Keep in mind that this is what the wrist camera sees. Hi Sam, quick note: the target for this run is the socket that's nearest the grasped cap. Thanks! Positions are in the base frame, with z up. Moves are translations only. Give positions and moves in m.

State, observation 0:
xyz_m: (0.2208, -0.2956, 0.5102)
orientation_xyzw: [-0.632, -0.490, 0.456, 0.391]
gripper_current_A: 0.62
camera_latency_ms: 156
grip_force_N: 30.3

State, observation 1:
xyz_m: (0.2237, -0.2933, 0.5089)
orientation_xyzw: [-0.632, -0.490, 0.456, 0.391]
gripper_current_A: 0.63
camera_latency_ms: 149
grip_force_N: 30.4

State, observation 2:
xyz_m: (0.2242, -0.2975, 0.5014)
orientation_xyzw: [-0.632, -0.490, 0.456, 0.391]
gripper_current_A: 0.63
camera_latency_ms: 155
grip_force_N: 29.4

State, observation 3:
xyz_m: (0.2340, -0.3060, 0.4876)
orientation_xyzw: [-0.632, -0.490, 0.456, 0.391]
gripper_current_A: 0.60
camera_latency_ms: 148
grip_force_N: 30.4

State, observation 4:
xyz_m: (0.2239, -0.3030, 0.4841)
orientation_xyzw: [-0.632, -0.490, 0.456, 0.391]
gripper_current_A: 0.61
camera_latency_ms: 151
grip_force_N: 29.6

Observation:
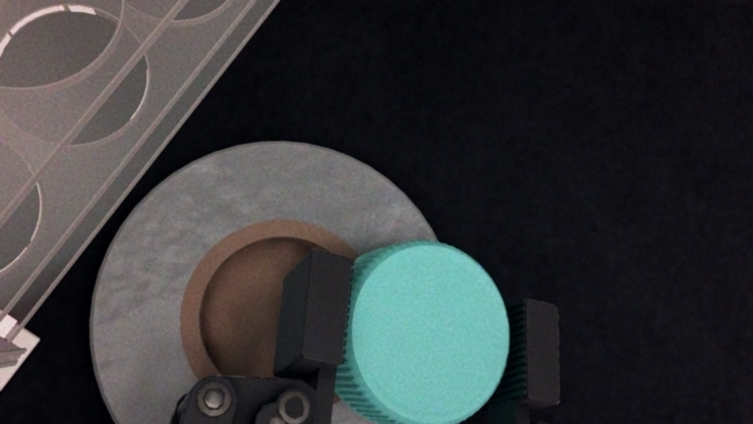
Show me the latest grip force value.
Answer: 29.6 N
